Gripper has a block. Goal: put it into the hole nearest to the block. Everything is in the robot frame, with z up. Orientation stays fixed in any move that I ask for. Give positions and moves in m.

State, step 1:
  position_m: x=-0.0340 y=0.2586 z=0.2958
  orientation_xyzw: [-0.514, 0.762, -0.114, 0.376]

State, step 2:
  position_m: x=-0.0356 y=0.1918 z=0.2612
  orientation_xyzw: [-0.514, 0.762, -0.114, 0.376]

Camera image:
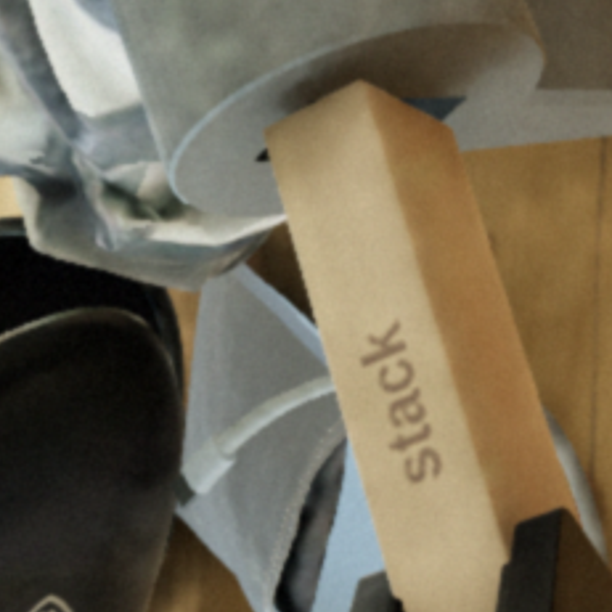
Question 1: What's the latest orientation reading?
[-0.514, 0.762, -0.114, 0.376]

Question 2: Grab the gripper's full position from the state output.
x=-0.0356 y=0.1918 z=0.2612
